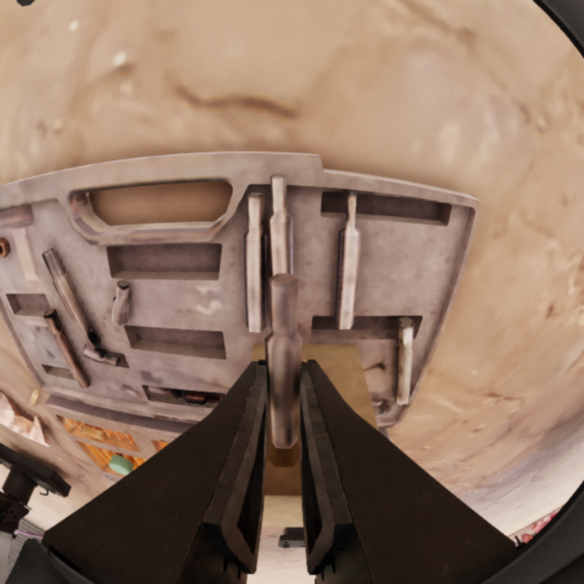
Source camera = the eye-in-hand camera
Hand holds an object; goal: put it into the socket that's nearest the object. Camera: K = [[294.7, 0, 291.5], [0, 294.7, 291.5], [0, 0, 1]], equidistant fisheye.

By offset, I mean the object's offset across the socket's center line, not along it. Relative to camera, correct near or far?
Near
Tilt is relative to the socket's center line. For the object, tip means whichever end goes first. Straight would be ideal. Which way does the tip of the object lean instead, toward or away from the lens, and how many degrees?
Toward the lens, 2°
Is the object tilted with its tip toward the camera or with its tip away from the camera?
It's tilted 2° with its tip toward the camera.
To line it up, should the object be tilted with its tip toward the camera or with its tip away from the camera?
Tilt it 2° with its tip away from the camera.
